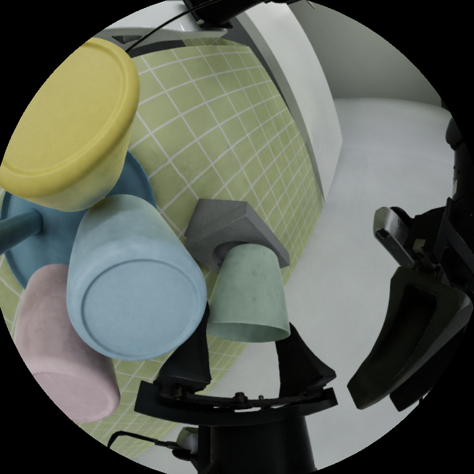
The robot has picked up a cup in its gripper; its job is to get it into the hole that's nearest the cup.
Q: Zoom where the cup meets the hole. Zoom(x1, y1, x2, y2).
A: zoom(170, 210, 320, 360)
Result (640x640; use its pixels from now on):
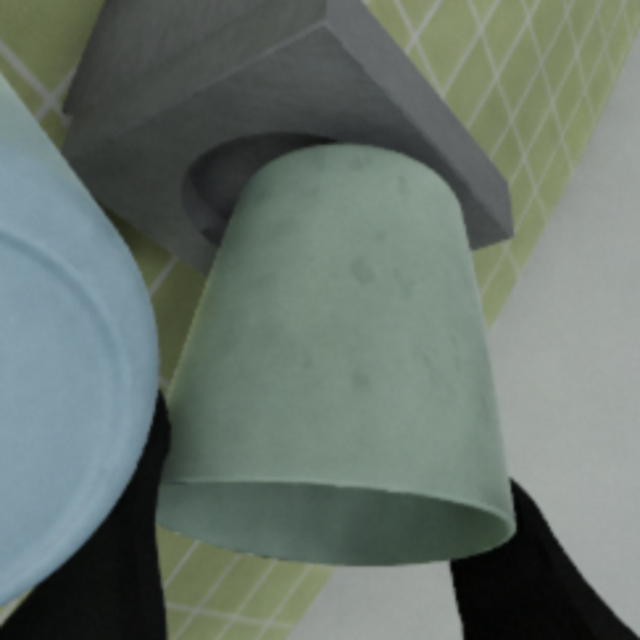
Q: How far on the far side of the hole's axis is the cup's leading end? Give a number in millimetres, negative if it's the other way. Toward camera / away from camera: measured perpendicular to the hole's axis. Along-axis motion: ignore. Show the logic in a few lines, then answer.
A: Leading end at x=349, y=211, hole at x=294, y=210
Gap along the axis ≈ 3.6 mm
Pushed straight in, it lands at x=349, y=199
Its miss has a component of 15.3 px closer to the camera
Scale that way ≈ 2.27 px/mm
Offset = 15.3 / 2.27 = 6.7 mm
Answer: -6.7
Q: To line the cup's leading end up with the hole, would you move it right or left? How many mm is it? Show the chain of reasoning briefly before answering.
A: Leading end at x=349, y=211, hole at x=294, y=210
Gap along the axis ≈ 3.6 mm
Pushed straight in, it lands at x=349, y=199
Its miss has a component of 54.5 px right
Scale that way ≈ 3.79 px/mm
Offset = 54.5 / 3.79 = 14.4 mm
Answer: Left, 14.4 mm
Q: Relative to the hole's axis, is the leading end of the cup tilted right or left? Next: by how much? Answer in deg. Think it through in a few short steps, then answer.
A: Leading end at x=349, y=211
50 mm back along its center line: x=335, y=390
If it were straight, that would be at x=337, y=392
The difference has a component of 2.0 px left
At about 4.58 px/mm, that's 2.0 / 4.58 = 0.4 mm
Its tail end leans asin(0.4 / 50) = 0° that way
Answer: 0°
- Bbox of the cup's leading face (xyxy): [244, 138, 454, 268]
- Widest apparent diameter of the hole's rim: 229 px
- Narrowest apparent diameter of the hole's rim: 137 px
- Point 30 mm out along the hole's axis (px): x=282, y=308
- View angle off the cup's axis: 52°
